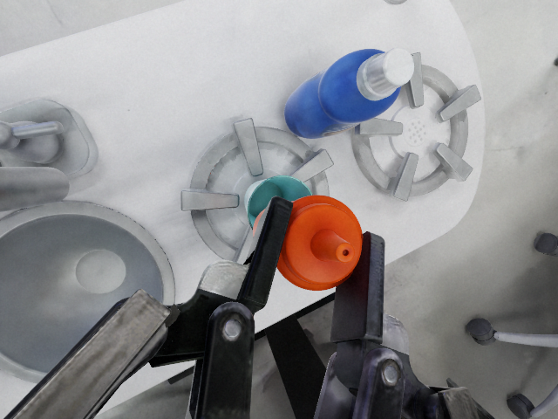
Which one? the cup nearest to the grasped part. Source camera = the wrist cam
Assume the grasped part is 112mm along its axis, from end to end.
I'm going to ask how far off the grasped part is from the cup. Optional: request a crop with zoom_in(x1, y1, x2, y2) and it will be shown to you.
zoom_in(180, 130, 440, 390)
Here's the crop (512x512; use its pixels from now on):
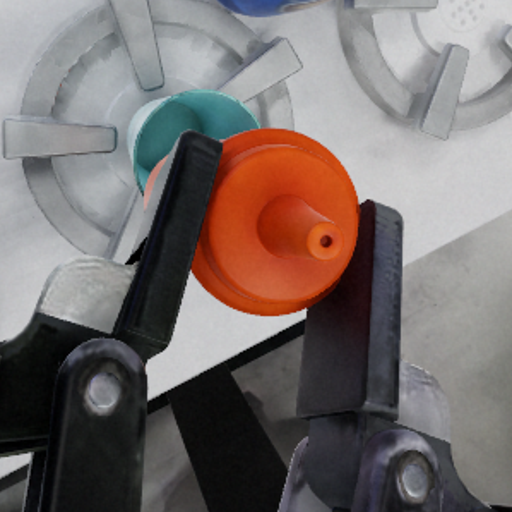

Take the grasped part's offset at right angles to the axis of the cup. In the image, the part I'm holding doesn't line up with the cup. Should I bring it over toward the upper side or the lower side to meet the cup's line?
upper

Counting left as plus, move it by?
-4.6 mm

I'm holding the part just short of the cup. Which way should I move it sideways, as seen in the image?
Right.

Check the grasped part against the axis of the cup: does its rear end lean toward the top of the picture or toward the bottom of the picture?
Up

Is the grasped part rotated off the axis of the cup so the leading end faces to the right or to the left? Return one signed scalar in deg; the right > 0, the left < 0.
+4

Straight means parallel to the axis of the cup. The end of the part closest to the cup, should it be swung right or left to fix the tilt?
It should be swung left.
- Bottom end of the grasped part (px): (195, 199)
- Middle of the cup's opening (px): (202, 159)
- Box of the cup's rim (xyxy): [136, 92, 264, 223]
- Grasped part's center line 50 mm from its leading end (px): (229, 209)
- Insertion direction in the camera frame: [-0.23, -0.14, 0.96]
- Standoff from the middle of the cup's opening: 0.90 cm
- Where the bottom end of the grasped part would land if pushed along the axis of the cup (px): (189, 193)
